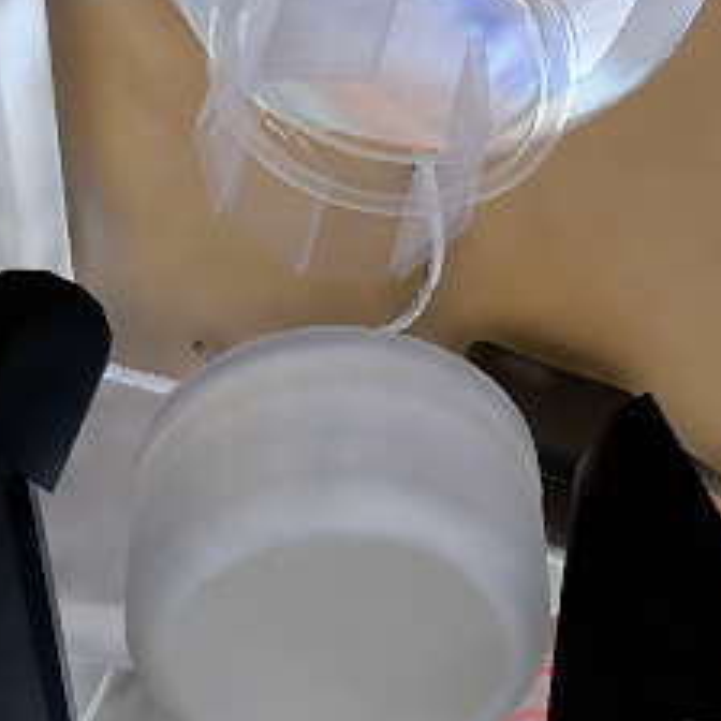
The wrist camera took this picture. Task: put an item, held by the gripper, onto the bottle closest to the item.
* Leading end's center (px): (336, 482)
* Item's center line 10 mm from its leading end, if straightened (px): (309, 589)

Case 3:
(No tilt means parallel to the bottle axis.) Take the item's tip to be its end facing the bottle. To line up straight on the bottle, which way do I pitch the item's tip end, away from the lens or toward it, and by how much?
Toward the lens, 10°

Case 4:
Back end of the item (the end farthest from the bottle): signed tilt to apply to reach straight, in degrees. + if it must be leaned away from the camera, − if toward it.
10°

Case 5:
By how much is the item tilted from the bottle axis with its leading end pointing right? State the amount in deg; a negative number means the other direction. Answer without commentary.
-9
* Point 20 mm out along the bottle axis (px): (283, 347)
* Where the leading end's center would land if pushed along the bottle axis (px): (403, 210)
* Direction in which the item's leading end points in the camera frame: [0.00, -0.68, 0.73]
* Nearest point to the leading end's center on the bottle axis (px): (253, 449)
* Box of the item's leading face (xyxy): [134, 323, 538, 618]
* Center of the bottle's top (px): (331, 179)

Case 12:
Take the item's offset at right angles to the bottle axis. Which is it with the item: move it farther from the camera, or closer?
Move it closer to the camera, 1.2 mm.

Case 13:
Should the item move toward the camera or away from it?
toward
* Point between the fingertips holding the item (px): (335, 493)
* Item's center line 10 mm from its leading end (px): (337, 579)
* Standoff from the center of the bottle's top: 3.06 cm
